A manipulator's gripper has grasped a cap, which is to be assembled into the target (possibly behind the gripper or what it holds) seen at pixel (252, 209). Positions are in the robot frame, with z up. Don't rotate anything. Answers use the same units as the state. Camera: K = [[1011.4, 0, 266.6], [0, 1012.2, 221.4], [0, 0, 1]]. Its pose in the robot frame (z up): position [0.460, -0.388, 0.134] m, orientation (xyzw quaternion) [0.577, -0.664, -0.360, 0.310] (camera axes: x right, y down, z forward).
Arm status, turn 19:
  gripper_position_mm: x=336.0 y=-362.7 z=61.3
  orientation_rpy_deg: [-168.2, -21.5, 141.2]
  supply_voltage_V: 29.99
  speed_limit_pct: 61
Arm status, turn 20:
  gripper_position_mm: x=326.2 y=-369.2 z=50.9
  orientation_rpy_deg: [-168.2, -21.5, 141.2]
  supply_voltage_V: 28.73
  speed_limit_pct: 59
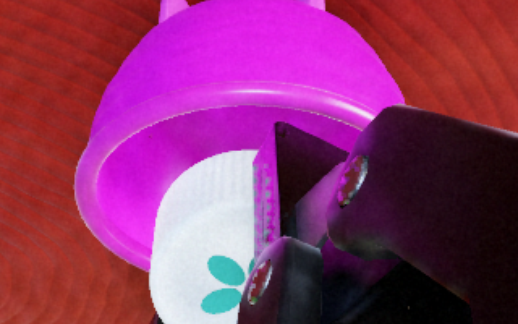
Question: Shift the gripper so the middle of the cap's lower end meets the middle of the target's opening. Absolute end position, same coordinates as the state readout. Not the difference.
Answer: x=319.9 y=-368.6 z=42.9
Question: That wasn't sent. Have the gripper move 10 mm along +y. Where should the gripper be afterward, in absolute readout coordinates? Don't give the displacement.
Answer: x=326.2 y=-359.2 z=50.9
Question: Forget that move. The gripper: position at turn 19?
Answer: x=336.0 y=-362.7 z=61.3
